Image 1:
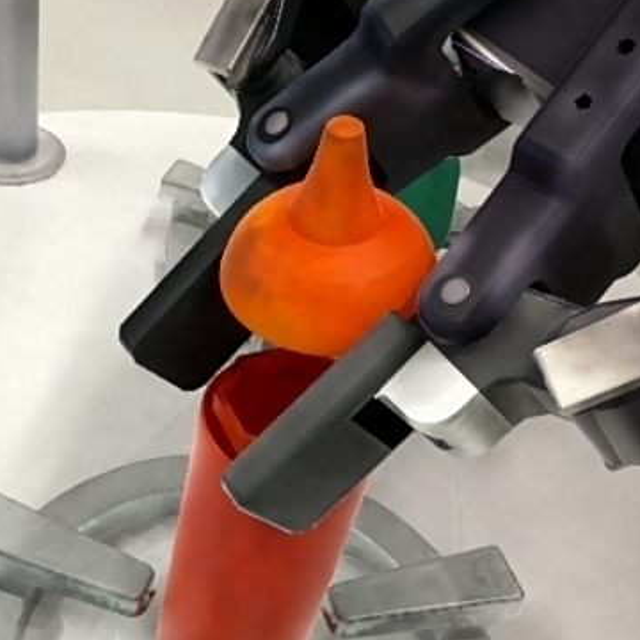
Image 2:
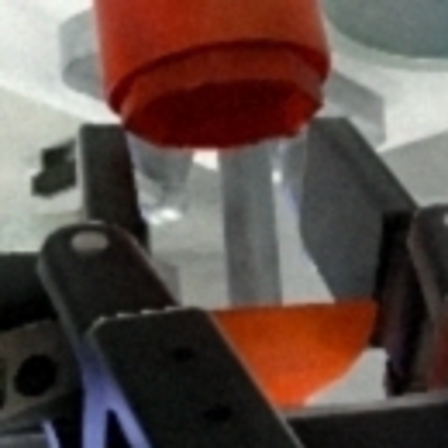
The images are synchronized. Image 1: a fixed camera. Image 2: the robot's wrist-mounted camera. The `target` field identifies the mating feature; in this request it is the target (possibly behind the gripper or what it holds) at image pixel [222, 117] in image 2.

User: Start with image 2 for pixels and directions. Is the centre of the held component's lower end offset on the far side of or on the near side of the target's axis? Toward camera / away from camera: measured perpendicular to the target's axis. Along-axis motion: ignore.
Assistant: Far side
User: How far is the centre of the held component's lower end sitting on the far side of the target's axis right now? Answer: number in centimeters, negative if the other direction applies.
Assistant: 0.06
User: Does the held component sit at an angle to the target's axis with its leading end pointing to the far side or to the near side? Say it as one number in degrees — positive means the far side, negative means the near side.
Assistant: -8.1
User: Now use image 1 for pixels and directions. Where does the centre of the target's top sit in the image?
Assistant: (297, 398)
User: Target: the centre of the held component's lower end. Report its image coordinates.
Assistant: (329, 279)
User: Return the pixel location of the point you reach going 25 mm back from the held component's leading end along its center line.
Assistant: (338, 146)
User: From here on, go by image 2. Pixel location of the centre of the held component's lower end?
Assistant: (248, 309)
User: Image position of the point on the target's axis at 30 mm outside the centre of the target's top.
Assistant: (237, 321)
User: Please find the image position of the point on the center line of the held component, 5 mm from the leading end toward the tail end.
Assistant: (249, 345)
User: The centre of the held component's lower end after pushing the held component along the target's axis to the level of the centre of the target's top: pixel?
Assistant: (234, 117)
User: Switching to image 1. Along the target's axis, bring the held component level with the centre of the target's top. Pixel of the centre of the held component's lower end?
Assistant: (301, 405)
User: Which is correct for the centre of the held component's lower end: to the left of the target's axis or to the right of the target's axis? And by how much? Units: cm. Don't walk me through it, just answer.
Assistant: Right, 0.10 cm
